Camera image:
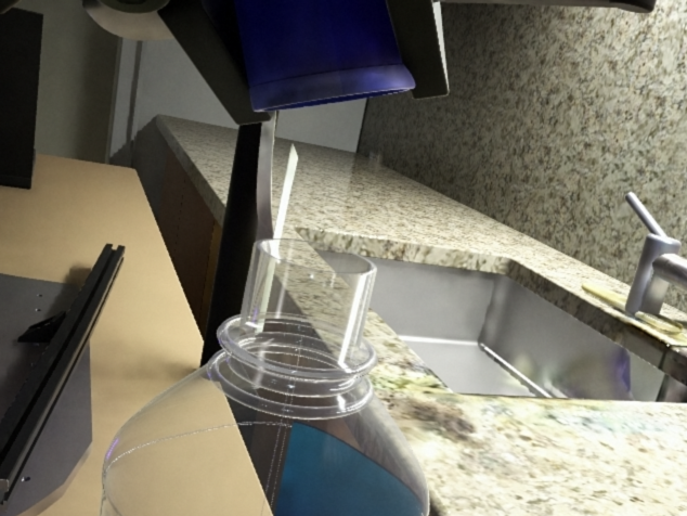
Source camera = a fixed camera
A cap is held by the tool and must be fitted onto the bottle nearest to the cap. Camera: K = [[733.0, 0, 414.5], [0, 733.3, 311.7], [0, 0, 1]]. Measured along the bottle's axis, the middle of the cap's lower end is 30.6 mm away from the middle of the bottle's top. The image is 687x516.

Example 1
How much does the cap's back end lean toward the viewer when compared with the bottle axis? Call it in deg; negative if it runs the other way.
-3
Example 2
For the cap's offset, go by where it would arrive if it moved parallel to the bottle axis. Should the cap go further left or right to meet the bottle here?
right
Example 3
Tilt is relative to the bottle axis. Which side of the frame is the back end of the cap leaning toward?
Left
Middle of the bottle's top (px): [316, 255]
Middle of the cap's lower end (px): [335, 100]
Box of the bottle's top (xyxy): [253, 238, 377, 275]
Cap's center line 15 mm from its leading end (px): [321, 15]
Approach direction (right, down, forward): [-0.22, 0.94, 0.27]
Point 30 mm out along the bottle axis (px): [345, 105]
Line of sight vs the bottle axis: 77°
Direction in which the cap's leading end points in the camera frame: [0.14, 0.96, 0.26]
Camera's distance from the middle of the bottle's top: 15.0 cm
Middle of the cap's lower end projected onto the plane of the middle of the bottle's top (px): [305, 256]
